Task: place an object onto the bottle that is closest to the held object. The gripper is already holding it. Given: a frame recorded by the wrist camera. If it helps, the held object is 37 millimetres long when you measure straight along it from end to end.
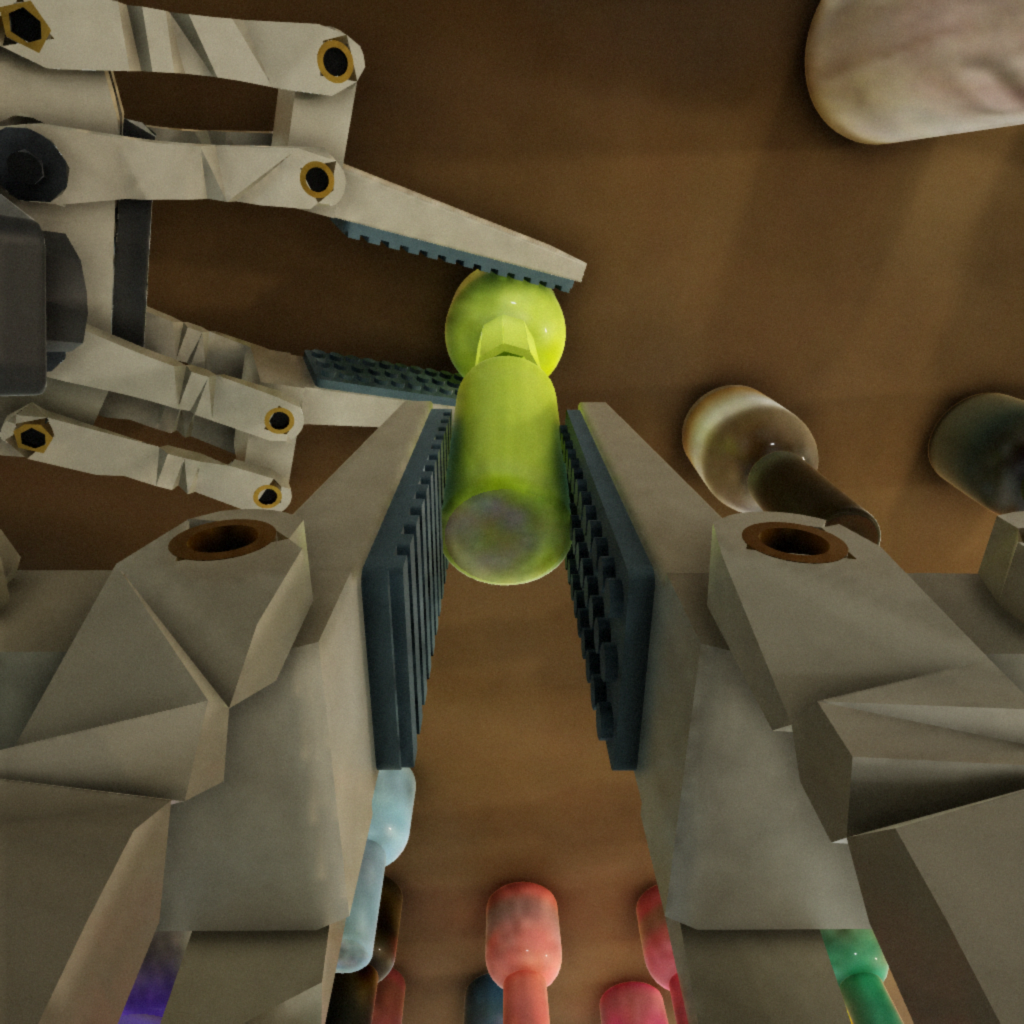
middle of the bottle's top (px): (507, 377)
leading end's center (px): (506, 400)
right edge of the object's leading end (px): (556, 400)
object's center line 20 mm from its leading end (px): (506, 465)
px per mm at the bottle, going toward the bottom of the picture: 5.3
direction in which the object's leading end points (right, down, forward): [0.00, -0.61, 0.80]
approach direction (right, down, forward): [-0.02, -0.42, 0.91]

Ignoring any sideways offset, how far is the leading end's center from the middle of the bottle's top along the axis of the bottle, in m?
Can't tell exactly when looking along the axis: roughly 0.0030 to 0.0170 m. A side view would help.
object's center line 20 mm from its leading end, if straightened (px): (508, 438)
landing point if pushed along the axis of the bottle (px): (505, 380)
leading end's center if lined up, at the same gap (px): (508, 397)

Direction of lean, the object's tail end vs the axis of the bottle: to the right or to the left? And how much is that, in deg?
1.1° left

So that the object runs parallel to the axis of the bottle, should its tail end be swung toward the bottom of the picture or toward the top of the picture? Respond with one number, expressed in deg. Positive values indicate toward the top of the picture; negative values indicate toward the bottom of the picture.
12.5

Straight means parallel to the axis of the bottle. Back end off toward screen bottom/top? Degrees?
Toward screen bottom, 12.5°

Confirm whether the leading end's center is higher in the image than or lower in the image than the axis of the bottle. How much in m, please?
0.0005 m lower
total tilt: 12.5°
